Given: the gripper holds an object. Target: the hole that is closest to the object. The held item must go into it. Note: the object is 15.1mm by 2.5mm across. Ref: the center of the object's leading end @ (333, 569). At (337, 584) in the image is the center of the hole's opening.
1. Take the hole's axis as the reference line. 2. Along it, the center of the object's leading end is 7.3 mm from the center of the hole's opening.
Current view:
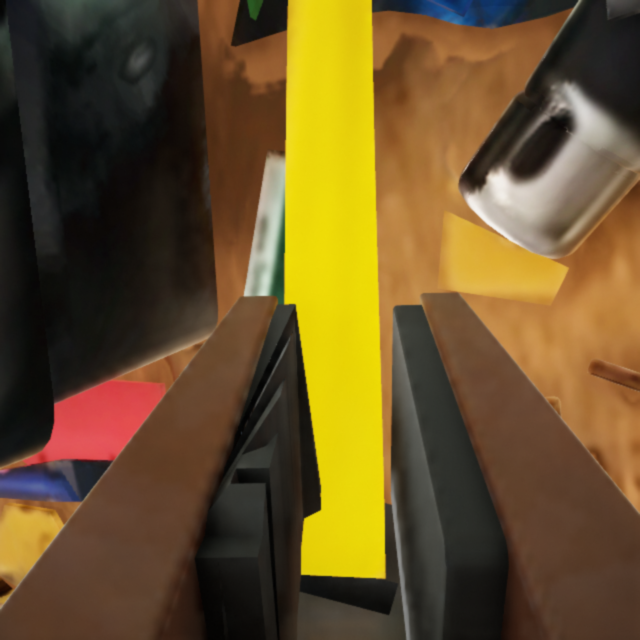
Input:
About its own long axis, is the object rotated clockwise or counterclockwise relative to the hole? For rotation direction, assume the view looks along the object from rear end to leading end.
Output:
counterclockwise
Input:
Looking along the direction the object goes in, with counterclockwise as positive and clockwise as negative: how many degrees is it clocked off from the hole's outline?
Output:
18°
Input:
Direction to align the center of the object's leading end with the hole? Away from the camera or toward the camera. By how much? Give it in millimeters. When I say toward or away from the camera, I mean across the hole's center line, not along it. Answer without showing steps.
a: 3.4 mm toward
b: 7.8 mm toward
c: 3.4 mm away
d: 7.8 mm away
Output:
c
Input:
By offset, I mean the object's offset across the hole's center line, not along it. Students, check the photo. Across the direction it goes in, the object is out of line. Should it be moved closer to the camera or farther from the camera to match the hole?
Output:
Farther
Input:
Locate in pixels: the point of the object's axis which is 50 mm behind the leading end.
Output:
(333, 244)
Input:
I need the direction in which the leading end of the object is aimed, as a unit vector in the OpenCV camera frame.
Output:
[0.01, 0.90, 0.43]
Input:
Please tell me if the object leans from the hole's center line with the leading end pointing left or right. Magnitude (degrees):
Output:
left, 5°
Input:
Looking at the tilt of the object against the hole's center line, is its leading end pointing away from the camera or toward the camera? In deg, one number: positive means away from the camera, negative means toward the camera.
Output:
+1
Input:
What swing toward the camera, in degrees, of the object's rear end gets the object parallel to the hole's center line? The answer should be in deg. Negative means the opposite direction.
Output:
-1
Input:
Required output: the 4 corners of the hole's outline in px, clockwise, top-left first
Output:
(291, 557), (398, 583), (389, 615), (277, 585)
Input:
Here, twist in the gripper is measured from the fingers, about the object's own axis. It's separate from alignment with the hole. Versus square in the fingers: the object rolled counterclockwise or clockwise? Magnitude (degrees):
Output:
clockwise, 1°
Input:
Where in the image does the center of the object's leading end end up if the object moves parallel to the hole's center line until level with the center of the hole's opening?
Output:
(337, 603)
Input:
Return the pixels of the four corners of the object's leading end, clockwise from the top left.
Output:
(283, 560), (384, 564), (385, 578), (281, 574)
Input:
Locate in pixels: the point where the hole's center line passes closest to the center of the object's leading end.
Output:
(333, 551)
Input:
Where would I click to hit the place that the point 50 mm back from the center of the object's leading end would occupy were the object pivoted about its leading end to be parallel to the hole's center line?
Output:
(293, 245)
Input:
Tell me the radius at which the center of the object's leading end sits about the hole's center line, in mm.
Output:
3.4 mm
